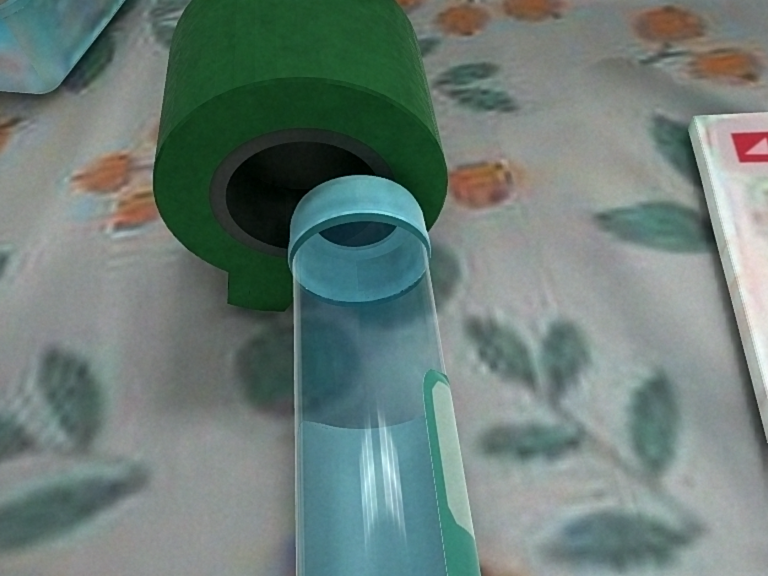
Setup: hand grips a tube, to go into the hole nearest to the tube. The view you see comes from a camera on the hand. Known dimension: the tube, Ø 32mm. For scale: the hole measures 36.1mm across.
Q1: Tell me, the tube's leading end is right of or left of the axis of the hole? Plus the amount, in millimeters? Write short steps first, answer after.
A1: Leading end at [356, 218], hole at [304, 200]
Gap along the axis ≈ 4.1 mm
Pushed straight in, it lands at [355, 206]
Its miss has a component of 50.1 px right
Scale that way ≈ 4.24 px/mm
Offset = 50.1 / 4.24 = 11.8 mm
Answer: 11.8 mm right
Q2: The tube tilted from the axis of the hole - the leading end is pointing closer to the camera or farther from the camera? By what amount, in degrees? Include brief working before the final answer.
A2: If it were straight, the tube would be seen about 48° from end-on
It's seen about 47° from end-on
Its back end leans 48 - 47 = 1° closer to the camera, so its leading end points farther from the camera
Answer: 1° farther
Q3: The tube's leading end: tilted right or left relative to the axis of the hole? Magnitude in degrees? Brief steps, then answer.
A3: Leading end at [356, 218]
50 mm back along its center line: [373, 411]
If it were straight, that would be at [377, 412]
The difference has a component of 4.5 px left
At about 5.22 px/mm, that's 4.5 / 5.22 = 0.9 mm
Its back end leans asin(0.9 / 50) = 1° that way, so its leading end points right
Answer: 1° right
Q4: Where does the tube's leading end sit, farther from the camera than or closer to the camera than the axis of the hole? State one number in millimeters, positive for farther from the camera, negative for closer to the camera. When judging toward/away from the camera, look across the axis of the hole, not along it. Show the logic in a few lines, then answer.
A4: Leading end at [356, 218], hole at [304, 200]
Gap along the axis ≈ 4.1 mm
Pushed straight in, it lands at [355, 206]
Its miss has a component of 8.9 px farther from the camera
Scale that way ≈ 2.93 px/mm
Offset = 8.9 / 2.93 = 3.0 mm
Answer: 3.0
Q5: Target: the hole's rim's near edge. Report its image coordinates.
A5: [297, 141]
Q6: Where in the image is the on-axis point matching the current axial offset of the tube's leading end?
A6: [305, 213]
